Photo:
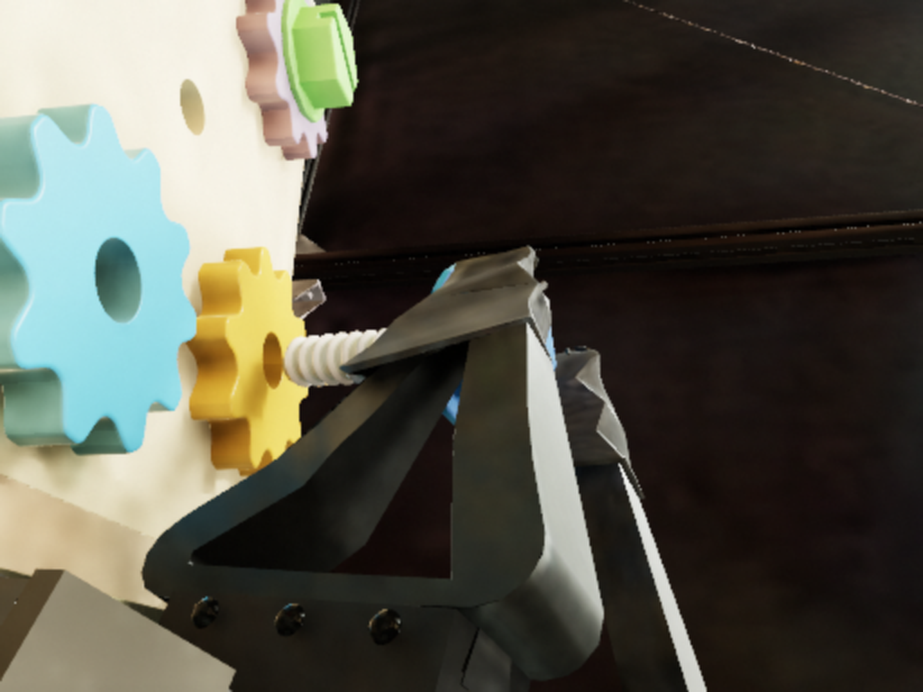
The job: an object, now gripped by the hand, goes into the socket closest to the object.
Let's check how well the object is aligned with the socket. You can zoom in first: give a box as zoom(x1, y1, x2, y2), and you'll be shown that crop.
zoom(200, 280, 390, 470)
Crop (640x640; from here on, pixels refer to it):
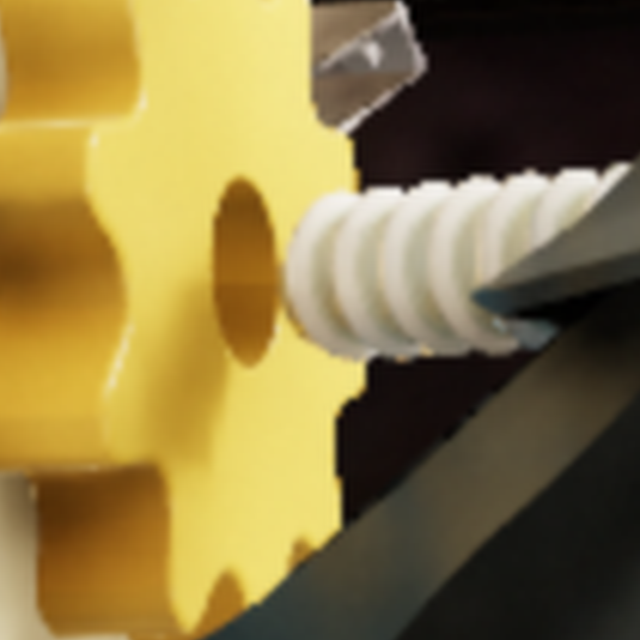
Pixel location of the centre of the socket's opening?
[247, 272]
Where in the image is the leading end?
[326, 269]
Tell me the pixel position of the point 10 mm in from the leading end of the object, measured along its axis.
[440, 261]
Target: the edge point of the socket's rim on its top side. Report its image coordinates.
[241, 176]
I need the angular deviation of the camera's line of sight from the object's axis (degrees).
48°
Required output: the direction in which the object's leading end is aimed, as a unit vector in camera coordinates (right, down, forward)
[-0.86, 0.07, 0.50]
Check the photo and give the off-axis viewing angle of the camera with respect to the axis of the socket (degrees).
70°
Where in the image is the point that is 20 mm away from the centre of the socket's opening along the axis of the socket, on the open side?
[525, 255]
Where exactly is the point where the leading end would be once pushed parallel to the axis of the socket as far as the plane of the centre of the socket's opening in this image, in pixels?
[227, 275]
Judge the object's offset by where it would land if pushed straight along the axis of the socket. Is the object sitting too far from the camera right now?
No
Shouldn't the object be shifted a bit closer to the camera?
No
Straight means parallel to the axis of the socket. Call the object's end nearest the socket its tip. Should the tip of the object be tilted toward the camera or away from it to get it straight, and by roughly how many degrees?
Toward the camera, 23°
